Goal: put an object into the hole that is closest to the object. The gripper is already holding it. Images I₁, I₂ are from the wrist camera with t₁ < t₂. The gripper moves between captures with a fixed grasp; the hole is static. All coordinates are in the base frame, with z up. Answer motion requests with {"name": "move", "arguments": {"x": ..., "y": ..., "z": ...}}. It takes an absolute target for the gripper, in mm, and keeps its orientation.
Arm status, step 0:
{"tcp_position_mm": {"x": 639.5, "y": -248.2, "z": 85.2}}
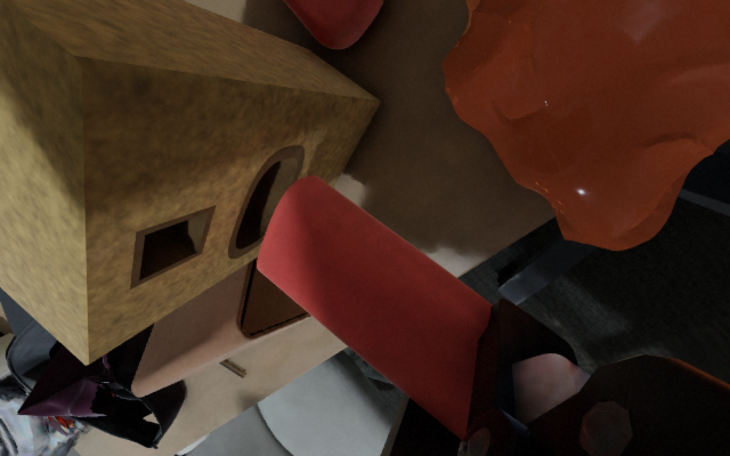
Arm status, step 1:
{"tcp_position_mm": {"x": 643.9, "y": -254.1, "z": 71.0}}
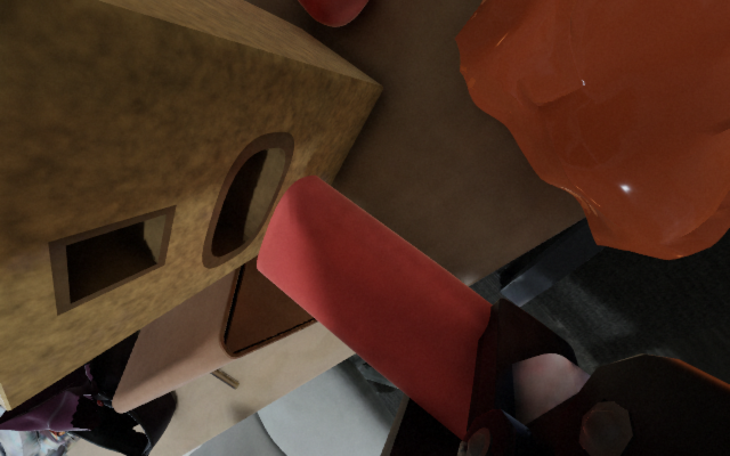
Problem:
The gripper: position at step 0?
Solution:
{"x": 639.5, "y": -248.2, "z": 85.2}
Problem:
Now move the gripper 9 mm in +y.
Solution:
{"name": "move", "arguments": {"x": 643.9, "y": -245.1, "z": 71.0}}
